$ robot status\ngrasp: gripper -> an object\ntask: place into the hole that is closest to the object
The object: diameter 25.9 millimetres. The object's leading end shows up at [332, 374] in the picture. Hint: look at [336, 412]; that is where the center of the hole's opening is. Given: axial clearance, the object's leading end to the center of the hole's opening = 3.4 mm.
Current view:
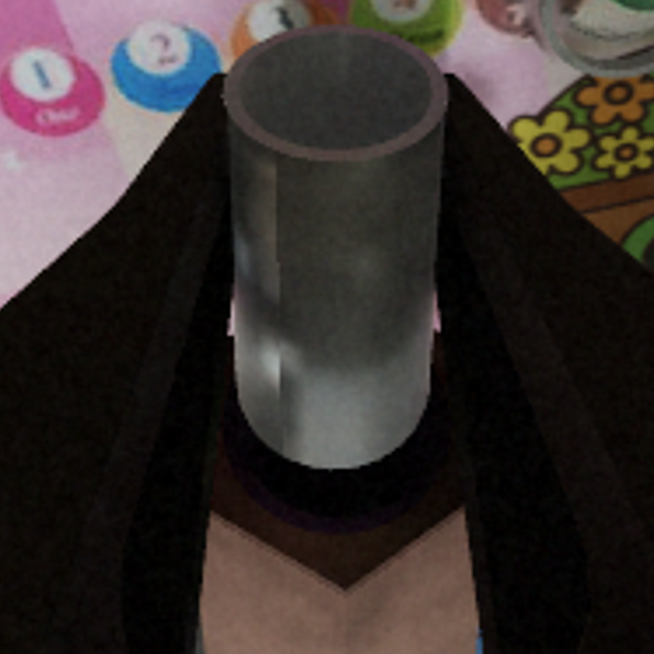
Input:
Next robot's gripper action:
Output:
Shift the object 3.1 mm towards the camera. Then guide it straight in.
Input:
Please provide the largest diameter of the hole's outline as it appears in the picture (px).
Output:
200 px
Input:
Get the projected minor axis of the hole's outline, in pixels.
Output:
189 px
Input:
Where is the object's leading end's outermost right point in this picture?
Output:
[428, 374]
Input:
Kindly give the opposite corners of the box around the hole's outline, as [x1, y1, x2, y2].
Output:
[237, 327, 436, 517]
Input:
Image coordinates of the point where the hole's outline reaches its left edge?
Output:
[236, 412]
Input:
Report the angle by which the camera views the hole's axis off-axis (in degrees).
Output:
35.7°
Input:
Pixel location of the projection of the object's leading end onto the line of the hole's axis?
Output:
[336, 395]
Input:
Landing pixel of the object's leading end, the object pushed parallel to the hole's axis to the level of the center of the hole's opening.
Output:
[332, 391]
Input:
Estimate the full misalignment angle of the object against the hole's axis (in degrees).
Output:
1.2°
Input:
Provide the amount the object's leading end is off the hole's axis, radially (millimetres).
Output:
3.1 mm
